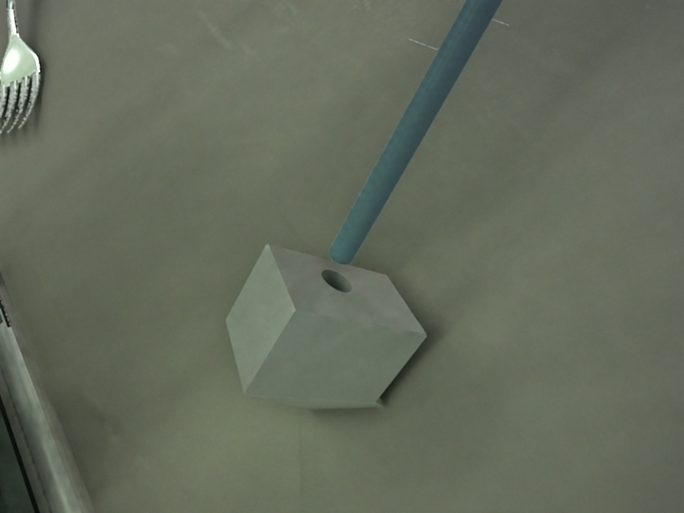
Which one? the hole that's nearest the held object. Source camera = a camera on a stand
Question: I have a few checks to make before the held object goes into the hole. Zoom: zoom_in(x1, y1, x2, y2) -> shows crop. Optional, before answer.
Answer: zoom_in(280, 170, 450, 340)
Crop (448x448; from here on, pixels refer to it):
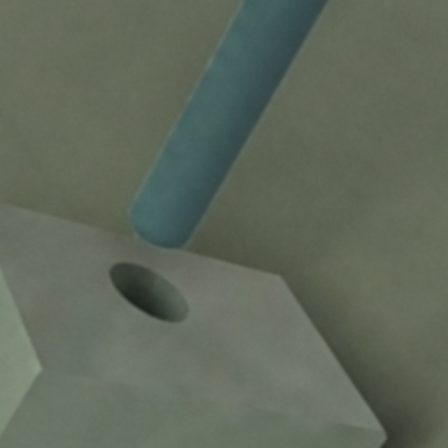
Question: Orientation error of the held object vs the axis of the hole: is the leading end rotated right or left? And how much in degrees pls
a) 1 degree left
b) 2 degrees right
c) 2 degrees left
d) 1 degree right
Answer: b
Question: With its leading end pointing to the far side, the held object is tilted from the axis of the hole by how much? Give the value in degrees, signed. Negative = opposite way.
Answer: 4
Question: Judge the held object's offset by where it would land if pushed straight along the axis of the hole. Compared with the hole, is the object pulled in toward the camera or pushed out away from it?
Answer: Pulled in
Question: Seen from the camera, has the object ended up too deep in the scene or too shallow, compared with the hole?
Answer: Too shallow
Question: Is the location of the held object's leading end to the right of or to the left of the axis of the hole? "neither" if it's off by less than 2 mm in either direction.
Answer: Left
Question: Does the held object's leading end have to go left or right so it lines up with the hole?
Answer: Right
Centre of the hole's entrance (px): (149, 291)
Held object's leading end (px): (154, 234)
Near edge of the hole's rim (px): (138, 309)
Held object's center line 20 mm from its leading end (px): (253, 58)
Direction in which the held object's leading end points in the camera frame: [-0.44, 0.78, 0.45]
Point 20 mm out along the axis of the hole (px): (254, 126)
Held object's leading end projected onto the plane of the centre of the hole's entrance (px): (124, 282)
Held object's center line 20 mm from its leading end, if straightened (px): (262, 60)
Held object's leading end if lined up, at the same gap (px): (180, 243)
